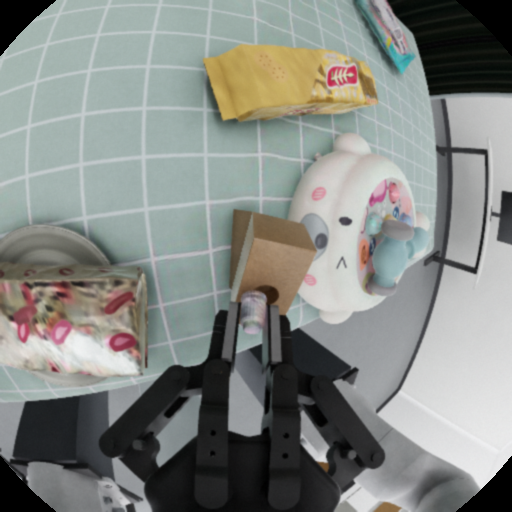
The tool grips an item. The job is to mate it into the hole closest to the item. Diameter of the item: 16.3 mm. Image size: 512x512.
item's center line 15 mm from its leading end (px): [252, 317]

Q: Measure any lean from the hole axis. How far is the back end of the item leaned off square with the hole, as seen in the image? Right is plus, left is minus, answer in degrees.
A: -4°

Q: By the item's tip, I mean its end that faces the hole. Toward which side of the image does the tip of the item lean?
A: Right
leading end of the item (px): [253, 298]
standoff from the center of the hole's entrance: 3 mm

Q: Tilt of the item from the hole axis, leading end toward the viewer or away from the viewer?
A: toward

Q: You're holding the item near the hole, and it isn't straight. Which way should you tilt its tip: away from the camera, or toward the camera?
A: away
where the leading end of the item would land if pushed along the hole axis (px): [253, 294]
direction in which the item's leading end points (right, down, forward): [0.04, -0.62, 0.78]
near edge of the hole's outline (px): [264, 285]
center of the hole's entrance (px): [264, 295]
